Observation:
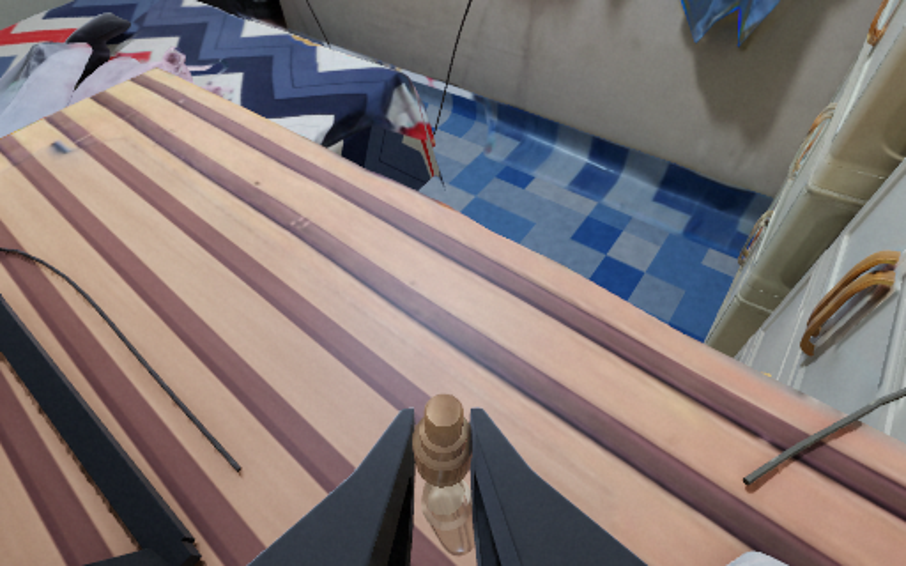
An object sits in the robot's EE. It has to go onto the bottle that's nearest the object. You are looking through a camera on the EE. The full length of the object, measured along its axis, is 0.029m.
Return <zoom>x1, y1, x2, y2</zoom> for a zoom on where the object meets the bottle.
<zoom>350, 380, 530, 560</zoom>
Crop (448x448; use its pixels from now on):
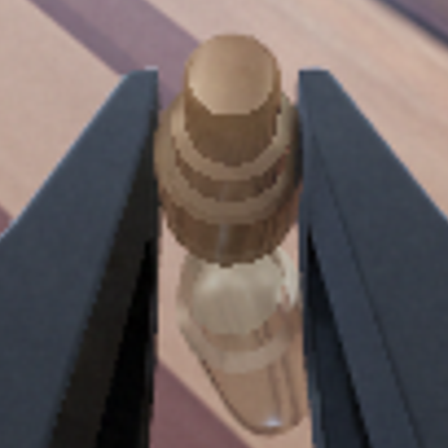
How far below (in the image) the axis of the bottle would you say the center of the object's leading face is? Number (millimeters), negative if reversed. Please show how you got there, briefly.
Bottom at x=230, y=192, bottle at x=231, y=277
Gap along the axis ≈ 5.7 mm
Pushed straight on, it lands at x=235, y=207
Its miss has a component of 69.2 px up in the image
Scale that way ≈ 10.39 px/mm
Offset = 69.2 / 10.39 = 6.7 mm
Answer: -6.7
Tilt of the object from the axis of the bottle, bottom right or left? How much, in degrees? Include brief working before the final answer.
Bottom at x=230, y=192
20 mm back along its center line: x=231, y=116
If it were straight, that would be at x=210, y=123
The difference has a component of 20.6 px right
At about 11.64 px/mm, that's 20.6 / 11.64 = 1.8 mm
Its tail end leans asin(1.8 / 20) = 5° that way, so its bottom points left
Answer: 5° left
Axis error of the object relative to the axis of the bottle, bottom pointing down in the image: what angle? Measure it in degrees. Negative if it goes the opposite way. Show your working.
Bottom at x=230, y=192
20 mm back along its center line: x=231, y=116
If it were straight, that would be at x=210, y=123
The difference has a component of 6.6 px up in the image
At about 11.61 px/mm, that's 6.6 / 11.61 = 0.6 mm
Its tail end leans asin(0.6 / 20) = 2° that way, so its bottom points down in the image
Answer: +2
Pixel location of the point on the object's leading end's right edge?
x=301, y=192
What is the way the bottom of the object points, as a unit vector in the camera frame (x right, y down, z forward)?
[-0.02, 0.62, 0.78]
